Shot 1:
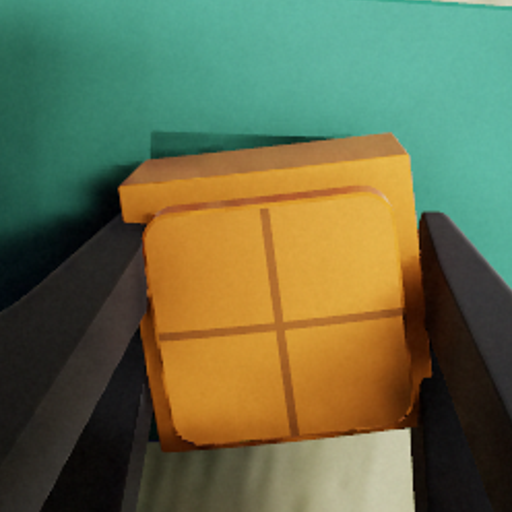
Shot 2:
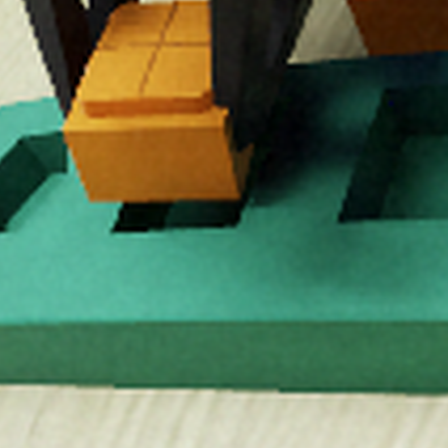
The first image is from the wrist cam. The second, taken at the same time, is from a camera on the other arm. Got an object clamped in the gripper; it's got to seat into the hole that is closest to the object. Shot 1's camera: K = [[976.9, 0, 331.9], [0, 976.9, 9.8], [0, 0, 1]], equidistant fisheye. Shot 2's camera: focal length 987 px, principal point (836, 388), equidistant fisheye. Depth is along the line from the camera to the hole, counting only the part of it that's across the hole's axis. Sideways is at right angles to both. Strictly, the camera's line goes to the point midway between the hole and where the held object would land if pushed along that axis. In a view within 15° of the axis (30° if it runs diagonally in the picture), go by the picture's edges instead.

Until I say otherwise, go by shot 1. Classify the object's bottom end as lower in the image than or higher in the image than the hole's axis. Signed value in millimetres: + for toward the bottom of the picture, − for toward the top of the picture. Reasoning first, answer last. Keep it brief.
Leading end at (283, 268), hole at (266, 255)
Gap along the axis ≈ 7.5 mm
Pushed straight in, it lands at (269, 256)
Its miss has a component of 1.3 px toward the bottom of the picture
Scale that way ≈ 7.15 px/mm
Offset = 1.3 / 7.15 = 0.2 mm
Answer: 0.2
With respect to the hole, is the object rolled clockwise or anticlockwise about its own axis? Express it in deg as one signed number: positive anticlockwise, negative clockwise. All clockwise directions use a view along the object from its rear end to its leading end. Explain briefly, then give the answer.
Across its leading end, its midline runs from (162, 280) to (405, 253)
Matched to the hole, that would run from (160, 259) to (405, 273)
So it's rolled about 10° anticlockwise
Answer: 10
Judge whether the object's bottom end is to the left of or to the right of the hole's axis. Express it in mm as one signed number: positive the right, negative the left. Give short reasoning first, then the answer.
Leading end at (283, 268), hole at (266, 255)
Gap along the axis ≈ 7.5 mm
Pushed straight in, it lands at (269, 256)
Its miss has a component of 2.4 px to the right
Scale that way ≈ 7.17 px/mm
Offset = 2.4 / 7.17 = 0.3 mm
Answer: 0.3
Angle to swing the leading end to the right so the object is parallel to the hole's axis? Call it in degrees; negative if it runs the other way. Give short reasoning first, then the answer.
Leading end at (283, 268)
20 mm back along its center line: (280, 314)
If it were straight, that would be at (329, 304)
The difference has a component of 47.6 px to the left
At about 8.87 px/mm, that's 47.6 / 8.87 = 5.4 mm
Its rear end leans asin(5.4 / 20) = 16° that way, so its leading end points to the right
Answer: -16
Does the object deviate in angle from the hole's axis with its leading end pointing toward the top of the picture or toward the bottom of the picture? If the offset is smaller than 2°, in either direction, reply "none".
up
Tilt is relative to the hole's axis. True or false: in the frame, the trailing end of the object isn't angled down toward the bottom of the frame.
False
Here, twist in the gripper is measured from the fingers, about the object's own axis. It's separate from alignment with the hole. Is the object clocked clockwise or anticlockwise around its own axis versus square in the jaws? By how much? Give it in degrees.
10° anticlockwise
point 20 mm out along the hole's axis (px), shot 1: (307, 288)
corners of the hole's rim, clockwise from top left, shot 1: (151, 130), (385, 138), (373, 365), (144, 372)
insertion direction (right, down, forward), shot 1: [-0.30, 0.05, 0.95]
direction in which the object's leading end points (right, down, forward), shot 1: [-0.03, 0.00, 1.00]
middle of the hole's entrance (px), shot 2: (198, 163)
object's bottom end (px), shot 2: (181, 138)
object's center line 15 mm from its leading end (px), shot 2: (167, 81)
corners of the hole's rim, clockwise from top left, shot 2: (167, 109), (291, 96), (237, 226), (109, 234)
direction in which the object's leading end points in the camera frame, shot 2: [-0.30, 0.50, 0.81]
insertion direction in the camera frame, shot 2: [-0.04, 0.47, 0.88]
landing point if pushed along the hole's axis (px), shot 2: (197, 162)
